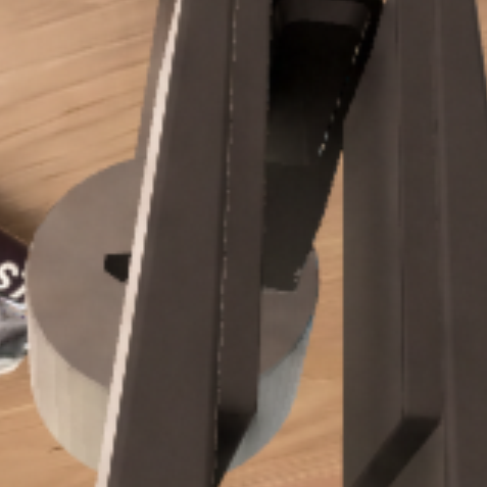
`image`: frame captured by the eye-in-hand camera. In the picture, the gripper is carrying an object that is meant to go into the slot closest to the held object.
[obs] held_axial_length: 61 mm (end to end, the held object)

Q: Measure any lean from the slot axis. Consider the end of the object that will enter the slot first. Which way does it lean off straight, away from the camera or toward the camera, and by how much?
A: Away from the camera, 4°
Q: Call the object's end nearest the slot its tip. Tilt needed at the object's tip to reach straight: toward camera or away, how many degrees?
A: Toward, 4°
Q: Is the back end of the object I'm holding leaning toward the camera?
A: Yes.
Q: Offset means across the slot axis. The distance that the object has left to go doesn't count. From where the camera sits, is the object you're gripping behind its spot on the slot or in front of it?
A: In front
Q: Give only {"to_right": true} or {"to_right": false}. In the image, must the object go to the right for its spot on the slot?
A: {"to_right": false}
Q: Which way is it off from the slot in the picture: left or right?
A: Right
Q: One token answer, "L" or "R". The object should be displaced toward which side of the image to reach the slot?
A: L
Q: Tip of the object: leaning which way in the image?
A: Left
